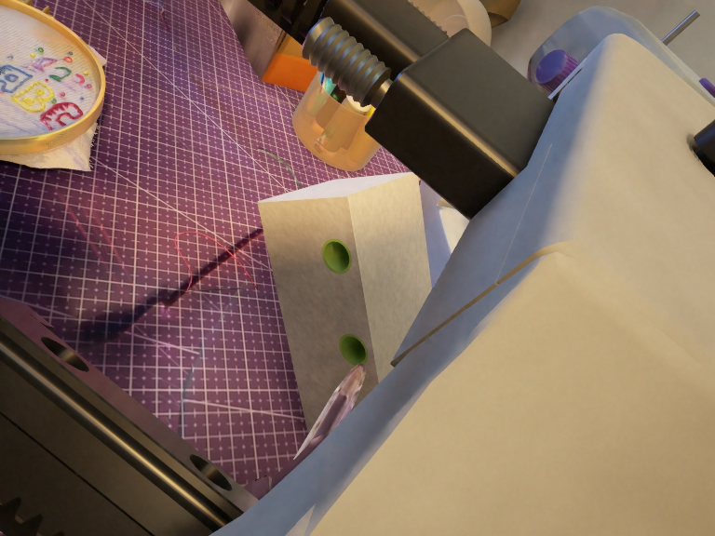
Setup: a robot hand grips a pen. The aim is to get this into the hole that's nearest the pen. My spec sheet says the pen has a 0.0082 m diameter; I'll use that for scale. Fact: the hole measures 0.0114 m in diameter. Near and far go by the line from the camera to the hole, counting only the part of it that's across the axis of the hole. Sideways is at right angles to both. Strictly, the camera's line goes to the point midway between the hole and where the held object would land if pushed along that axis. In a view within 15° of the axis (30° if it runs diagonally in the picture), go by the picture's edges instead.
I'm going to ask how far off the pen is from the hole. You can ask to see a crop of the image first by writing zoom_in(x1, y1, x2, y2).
zoom_in(300, 290, 440, 430)
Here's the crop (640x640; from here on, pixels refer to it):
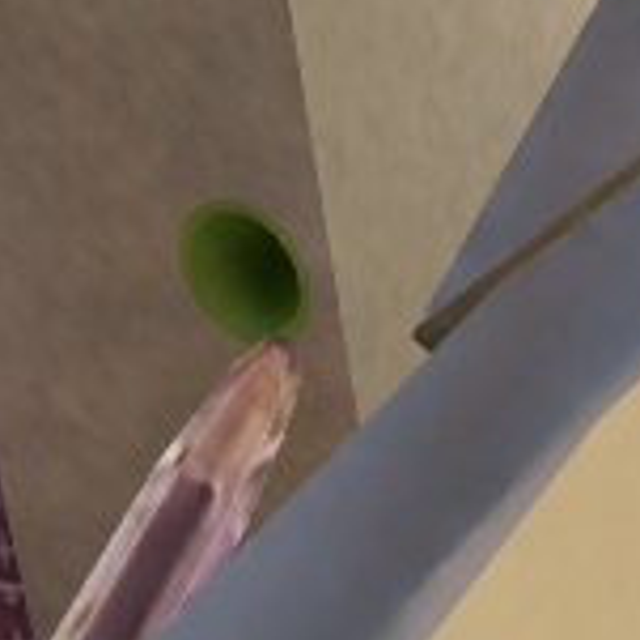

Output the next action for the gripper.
Tilt the pen's tail end 15 degrees toward the top of the picture, pivoting on its leading end. Shift the pen 7 mm toward the top of the picture and 2 mm away from the viewer. Then guide it straight in.

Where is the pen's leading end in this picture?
[286, 343]

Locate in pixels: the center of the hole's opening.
[243, 273]

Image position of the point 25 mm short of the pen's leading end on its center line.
[161, 565]

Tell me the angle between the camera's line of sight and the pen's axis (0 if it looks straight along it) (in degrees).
47 degrees

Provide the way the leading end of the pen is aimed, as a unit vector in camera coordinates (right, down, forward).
[0.37, -0.48, 0.79]

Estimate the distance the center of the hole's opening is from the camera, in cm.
18.6 cm

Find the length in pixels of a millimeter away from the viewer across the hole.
8.3

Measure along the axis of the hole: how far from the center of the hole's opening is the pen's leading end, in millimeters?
3 mm

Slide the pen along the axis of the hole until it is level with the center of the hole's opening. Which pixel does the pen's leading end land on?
[307, 325]

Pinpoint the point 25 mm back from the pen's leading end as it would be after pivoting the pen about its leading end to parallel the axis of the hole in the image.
[97, 504]

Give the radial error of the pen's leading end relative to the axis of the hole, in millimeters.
7 mm
